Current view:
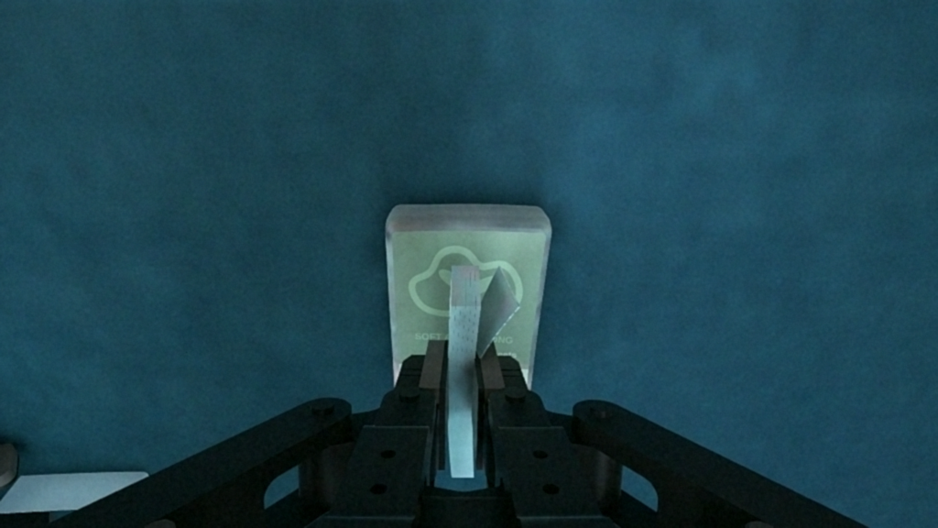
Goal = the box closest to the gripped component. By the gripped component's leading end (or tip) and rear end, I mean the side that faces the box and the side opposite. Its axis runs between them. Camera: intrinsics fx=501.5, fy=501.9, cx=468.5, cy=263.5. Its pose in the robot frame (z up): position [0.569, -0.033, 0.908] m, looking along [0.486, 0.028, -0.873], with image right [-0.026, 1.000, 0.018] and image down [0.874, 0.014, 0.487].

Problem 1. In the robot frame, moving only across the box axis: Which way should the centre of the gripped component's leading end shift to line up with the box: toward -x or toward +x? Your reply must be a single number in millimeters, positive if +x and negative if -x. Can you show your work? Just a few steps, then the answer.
Move to the right ≈ -0.2 mm, along [-0.04, 1.00, 0.00]
Move further from the camera ≈ -2.3 mm, along [1.00, 0.04, 0.00]
x: -0.2 × -0.04 + -2.3 × 1.0 = -2.3 mm
Answer: -2.3
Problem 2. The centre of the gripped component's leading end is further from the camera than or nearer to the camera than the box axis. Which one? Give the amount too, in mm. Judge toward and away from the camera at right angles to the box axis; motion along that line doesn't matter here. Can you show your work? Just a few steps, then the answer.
Leading end at (467, 358), box at (466, 325)
Gap along the axis ≈ 15.6 mm
Pushed straight on, it lands at (466, 330)
Its miss has a component of 5.2 px further from the camera
Scale that way ≈ 2.28 px/mm
Offset = 5.2 / 2.28 = 2.3 mm
Answer: further, 2.3 mm
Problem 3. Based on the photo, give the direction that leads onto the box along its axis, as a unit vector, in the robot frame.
[0.00, 0.00, -1.00]
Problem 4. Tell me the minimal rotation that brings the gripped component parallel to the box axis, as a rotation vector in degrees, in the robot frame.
[0, -5, 0]
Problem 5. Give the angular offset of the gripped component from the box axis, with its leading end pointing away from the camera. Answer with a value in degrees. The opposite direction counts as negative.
-5
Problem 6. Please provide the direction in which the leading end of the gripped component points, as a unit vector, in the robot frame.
[-0.09, 0.00, -1.00]
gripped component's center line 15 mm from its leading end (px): (468, 393)
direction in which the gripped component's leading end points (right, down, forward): [-0.02, -0.56, 0.83]
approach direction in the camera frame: [-0.02, -0.49, 0.87]
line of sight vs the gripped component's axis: 45°
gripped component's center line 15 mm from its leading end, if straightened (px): (468, 390)
